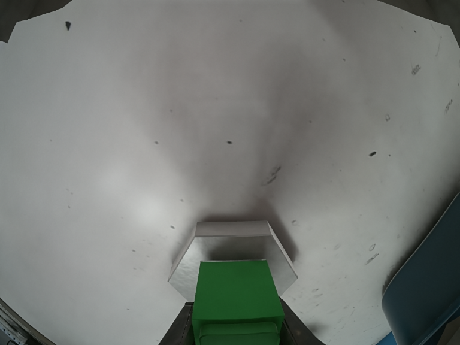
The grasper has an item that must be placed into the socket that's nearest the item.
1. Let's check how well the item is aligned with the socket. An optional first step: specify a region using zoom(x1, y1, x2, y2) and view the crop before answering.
zoom(160, 195, 310, 345)
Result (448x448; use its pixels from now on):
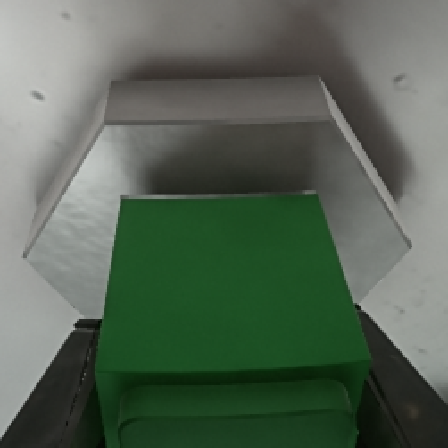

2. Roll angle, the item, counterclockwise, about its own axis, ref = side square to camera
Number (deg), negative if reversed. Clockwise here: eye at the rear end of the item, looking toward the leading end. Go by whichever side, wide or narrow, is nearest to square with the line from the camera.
-3

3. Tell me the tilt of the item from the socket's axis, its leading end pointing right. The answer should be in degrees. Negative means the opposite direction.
-1

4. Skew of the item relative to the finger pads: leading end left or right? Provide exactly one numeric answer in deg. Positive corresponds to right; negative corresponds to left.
0

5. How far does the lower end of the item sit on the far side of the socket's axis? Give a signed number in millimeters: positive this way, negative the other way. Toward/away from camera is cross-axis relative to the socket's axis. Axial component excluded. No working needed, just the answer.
-5

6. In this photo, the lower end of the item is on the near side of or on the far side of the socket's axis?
Near side

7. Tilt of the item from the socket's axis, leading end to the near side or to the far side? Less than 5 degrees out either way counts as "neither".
Far side

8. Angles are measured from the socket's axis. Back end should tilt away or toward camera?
away
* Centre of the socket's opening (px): (218, 262)
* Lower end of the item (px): (220, 273)
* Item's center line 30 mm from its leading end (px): (229, 404)
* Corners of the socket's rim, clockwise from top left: (119, 194), (316, 189), (303, 315), (134, 320)
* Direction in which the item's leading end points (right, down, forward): [-0.03, -0.18, 0.98]
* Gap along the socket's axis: 7 mm
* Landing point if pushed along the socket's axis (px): (218, 244)
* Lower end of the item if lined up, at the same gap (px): (220, 291)
